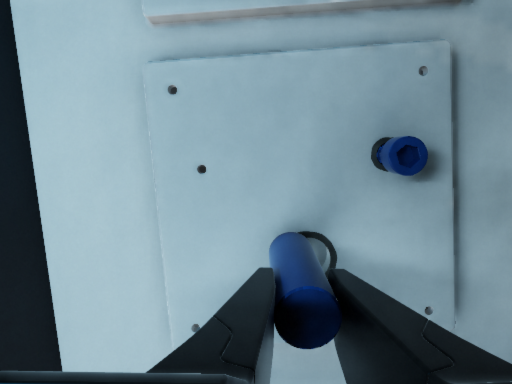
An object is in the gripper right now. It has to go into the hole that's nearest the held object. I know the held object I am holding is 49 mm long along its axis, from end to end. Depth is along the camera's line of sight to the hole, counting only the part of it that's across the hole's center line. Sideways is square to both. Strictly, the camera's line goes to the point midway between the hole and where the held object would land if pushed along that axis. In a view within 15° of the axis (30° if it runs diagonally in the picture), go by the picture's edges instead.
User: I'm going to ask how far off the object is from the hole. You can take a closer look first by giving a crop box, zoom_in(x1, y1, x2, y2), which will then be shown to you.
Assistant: zoom_in(220, 210, 360, 350)
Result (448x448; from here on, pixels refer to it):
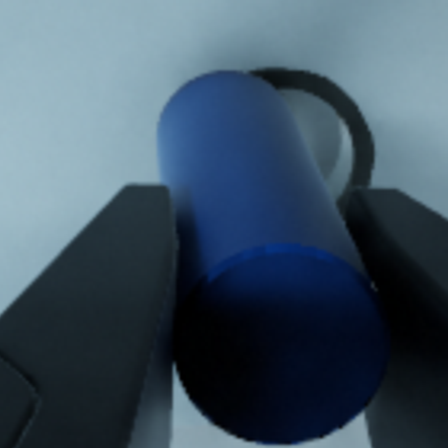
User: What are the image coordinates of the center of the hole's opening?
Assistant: (282, 159)
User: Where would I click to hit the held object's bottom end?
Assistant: (226, 136)
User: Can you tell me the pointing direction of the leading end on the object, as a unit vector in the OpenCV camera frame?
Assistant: [0.01, -0.15, 0.99]
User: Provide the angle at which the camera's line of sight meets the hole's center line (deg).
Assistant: 19 deg
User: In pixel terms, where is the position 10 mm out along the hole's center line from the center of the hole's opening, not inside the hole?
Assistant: (295, 186)
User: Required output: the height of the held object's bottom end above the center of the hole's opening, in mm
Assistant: 4.6 mm
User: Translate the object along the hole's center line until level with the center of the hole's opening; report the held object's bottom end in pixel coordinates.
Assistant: (222, 126)
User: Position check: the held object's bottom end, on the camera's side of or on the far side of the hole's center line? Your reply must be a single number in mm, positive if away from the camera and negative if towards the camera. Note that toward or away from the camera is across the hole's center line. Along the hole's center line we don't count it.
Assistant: -6.6
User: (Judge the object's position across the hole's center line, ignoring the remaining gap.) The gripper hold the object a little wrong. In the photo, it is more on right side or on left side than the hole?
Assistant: Left side
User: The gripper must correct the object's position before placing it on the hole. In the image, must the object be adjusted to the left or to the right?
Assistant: To the right
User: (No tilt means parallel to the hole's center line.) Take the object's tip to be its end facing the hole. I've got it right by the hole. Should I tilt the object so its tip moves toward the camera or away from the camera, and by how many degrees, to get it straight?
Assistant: Tip away from the camera, 2°
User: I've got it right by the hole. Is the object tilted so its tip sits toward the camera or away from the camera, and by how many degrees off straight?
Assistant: Tip toward the camera, 2°
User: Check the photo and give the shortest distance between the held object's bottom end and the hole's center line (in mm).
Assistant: 8.2 mm
